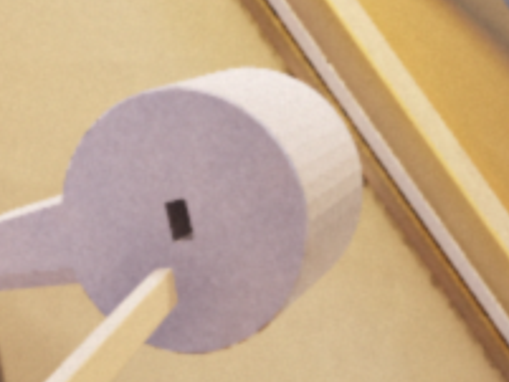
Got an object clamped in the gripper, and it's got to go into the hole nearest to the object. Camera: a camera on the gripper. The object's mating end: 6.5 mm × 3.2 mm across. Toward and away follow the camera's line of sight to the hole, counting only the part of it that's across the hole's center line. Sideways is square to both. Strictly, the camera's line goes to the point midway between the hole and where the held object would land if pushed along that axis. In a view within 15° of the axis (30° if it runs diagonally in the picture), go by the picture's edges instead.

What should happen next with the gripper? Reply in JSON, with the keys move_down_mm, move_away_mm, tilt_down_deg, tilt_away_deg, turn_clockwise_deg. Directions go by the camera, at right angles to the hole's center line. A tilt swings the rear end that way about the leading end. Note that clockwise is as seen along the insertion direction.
{"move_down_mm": -8.3, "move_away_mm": -0.4, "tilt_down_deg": -6, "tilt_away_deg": 7, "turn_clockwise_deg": -3}
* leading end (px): [165, 286]
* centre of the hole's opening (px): [179, 220]
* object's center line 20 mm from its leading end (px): [129, 329]
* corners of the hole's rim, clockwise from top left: [164, 202], [185, 198], [194, 239], [173, 243]
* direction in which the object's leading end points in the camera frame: [0.14, -0.05, 0.99]
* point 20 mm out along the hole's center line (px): [128, 247]
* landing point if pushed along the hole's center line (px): [201, 263]
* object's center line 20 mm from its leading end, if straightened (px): [109, 323]
